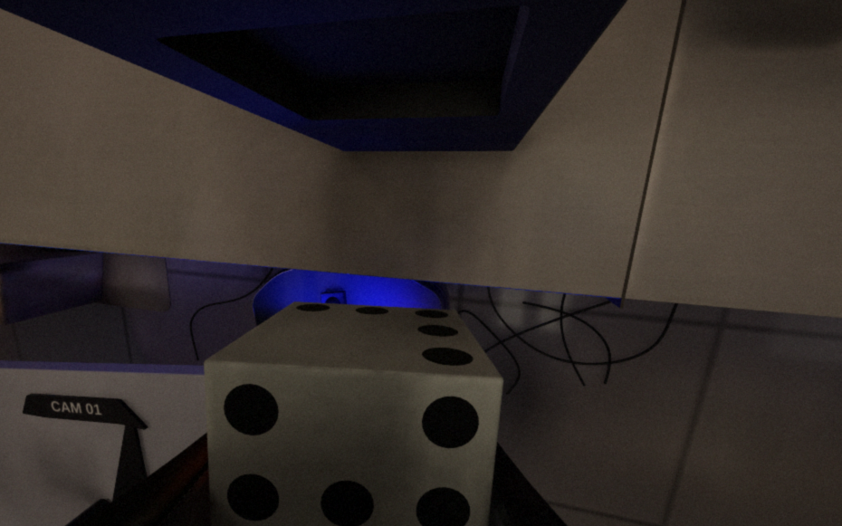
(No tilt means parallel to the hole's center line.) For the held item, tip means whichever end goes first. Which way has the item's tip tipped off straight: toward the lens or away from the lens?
Away from the lens, by 4.5°.
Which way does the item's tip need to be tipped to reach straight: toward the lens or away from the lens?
Toward the lens, by 4.5°.
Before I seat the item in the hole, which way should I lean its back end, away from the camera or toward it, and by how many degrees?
Away from the camera, by 4.5 degrees.
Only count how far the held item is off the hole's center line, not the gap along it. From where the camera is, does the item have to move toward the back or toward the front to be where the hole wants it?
back
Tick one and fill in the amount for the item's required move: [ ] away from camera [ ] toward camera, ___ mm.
Away from camera, 5.8 mm
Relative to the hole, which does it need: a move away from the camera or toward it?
away
